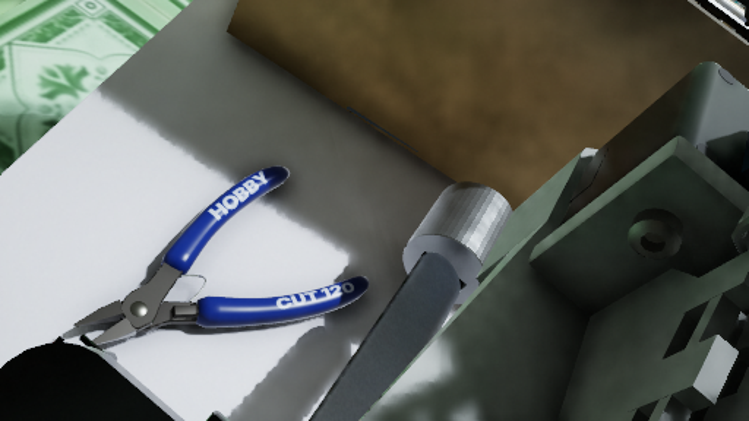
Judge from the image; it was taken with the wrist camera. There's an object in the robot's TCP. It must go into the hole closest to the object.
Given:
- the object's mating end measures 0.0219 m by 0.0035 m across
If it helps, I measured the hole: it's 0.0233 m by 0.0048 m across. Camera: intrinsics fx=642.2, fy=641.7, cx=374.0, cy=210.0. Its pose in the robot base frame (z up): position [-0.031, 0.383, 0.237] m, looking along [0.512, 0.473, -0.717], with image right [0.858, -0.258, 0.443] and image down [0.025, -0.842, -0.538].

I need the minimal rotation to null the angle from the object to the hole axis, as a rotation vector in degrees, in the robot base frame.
[6, -6, 2]
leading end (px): [447, 263]
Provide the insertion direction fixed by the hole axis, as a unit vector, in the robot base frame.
[0.73, 0.69, 0.00]
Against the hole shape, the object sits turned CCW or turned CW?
CW
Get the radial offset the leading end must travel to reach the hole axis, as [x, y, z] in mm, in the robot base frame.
[1.3, -1.3, -8.4]
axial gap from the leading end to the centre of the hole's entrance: 3.6 mm
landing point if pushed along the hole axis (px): [450, 258]
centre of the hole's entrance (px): [443, 270]
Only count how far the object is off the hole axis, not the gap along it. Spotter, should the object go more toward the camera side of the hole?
No
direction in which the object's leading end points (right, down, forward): [0.40, -0.45, 0.80]
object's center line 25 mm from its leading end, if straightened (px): [423, 303]
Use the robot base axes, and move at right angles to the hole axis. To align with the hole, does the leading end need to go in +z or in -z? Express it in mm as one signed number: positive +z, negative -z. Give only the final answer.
-8.4
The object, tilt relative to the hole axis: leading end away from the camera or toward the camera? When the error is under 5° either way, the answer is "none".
away
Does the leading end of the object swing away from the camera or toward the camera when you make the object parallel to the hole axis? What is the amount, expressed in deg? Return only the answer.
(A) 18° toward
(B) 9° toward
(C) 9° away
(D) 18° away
B
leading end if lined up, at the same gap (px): [440, 275]
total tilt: 9°
